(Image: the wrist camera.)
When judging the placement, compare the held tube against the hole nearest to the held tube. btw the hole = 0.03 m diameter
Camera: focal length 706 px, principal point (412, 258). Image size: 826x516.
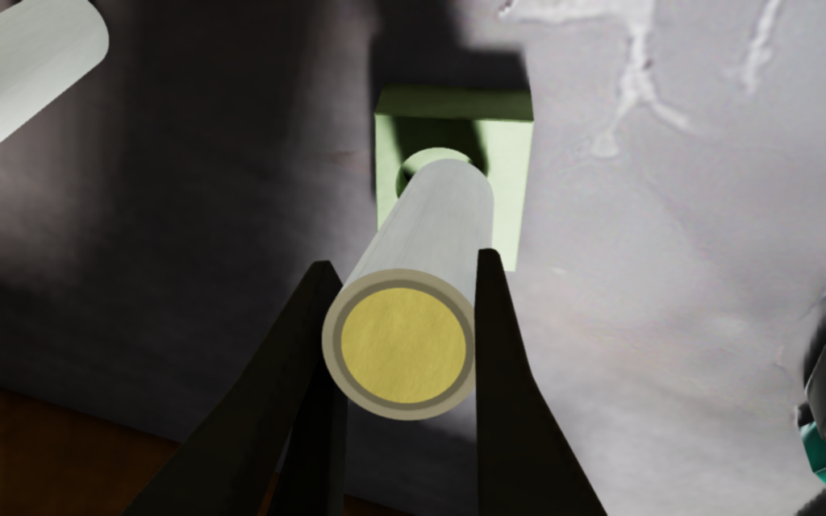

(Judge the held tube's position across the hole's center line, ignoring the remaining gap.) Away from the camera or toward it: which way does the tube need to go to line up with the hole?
away

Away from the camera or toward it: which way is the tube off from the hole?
toward

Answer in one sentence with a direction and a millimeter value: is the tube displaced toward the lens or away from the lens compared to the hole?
It is displaced 1 mm toward the lens.

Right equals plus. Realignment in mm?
-4 mm

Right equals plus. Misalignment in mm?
4 mm

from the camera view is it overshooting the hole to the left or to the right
to the right

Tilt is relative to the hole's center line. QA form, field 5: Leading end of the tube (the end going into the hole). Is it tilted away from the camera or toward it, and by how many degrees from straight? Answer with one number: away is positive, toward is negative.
18°

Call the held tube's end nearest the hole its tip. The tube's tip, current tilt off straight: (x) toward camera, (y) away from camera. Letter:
y

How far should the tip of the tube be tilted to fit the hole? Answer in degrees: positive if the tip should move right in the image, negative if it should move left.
-3°
